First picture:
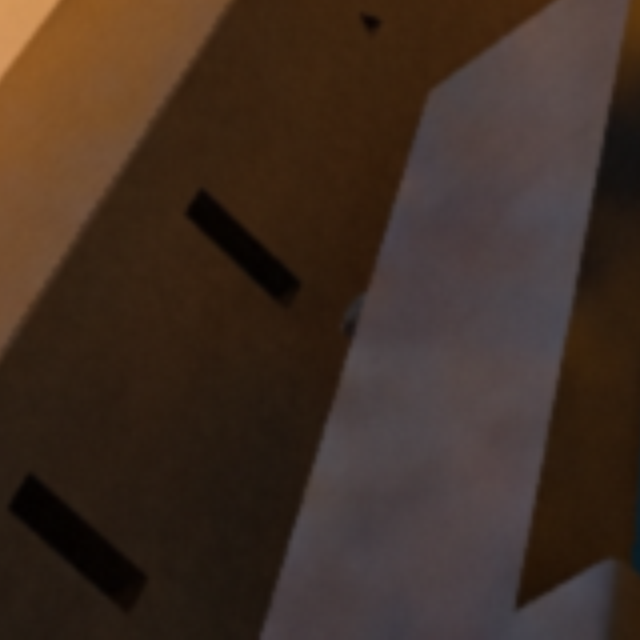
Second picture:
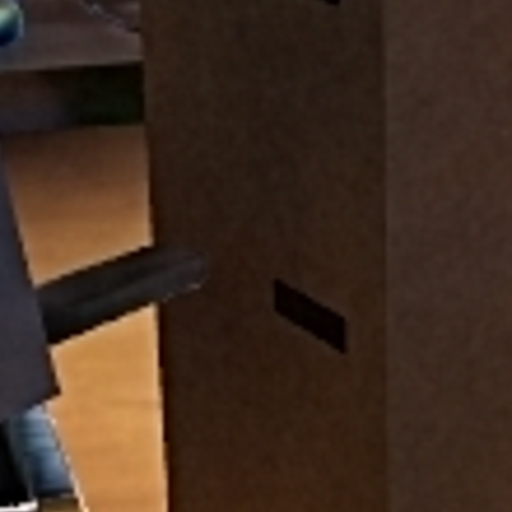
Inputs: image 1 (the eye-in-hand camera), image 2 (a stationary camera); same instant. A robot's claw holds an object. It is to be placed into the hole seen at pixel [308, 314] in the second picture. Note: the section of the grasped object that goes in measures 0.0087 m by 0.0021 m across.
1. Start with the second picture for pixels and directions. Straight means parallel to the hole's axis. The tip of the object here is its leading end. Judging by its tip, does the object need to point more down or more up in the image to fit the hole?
down
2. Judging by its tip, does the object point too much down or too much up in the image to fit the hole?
up
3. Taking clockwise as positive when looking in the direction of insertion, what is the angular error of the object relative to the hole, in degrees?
-4.6°
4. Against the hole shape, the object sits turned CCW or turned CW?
CCW
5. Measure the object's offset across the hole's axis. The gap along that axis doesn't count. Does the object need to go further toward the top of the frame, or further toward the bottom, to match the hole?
Further toward the bottom
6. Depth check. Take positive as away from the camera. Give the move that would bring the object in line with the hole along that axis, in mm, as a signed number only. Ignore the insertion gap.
-7
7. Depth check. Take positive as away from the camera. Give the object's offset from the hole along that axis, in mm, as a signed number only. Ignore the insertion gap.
+7
